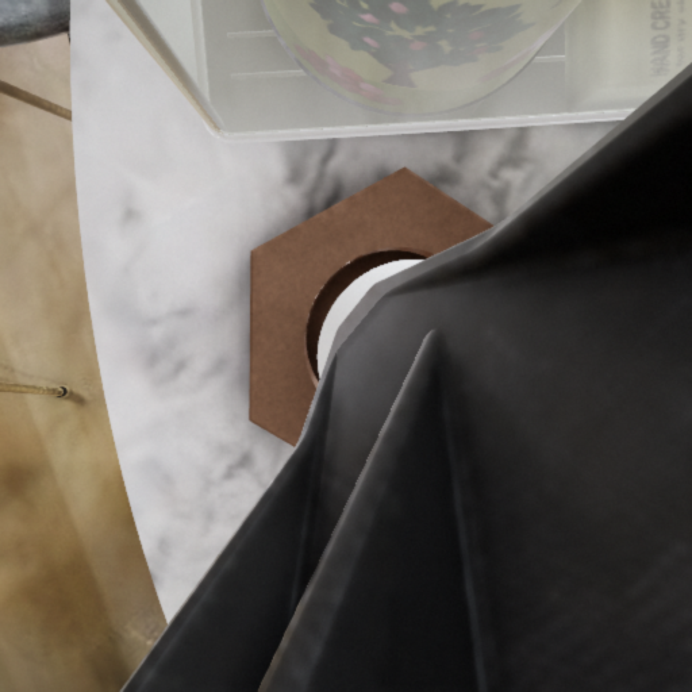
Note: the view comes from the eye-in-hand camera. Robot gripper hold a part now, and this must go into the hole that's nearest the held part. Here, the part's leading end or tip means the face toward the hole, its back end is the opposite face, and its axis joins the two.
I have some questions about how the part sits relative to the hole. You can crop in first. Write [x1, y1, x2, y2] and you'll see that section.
[300, 130, 660, 490]
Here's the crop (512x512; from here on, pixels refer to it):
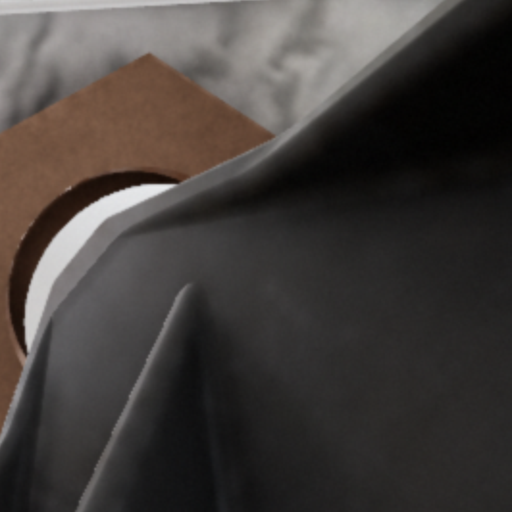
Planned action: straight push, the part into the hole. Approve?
Not yet. Tilt the part's back end 11.6 degrees left and 6.8 degrees up in the image, pivoting on its leading end. Then guide it straight in.
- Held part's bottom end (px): (149, 313)
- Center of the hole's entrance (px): (138, 300)
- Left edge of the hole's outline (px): (4, 301)
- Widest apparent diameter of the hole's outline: 267 px
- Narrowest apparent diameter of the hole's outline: 259 px
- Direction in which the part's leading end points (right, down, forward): [-0.23, -0.23, 0.94]
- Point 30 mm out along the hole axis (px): (167, 324)
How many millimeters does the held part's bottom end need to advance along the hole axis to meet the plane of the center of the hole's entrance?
Can't tell exactly from nearly end-on: about 1 to 15 mm. A side view would help.
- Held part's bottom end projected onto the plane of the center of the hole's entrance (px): (140, 305)
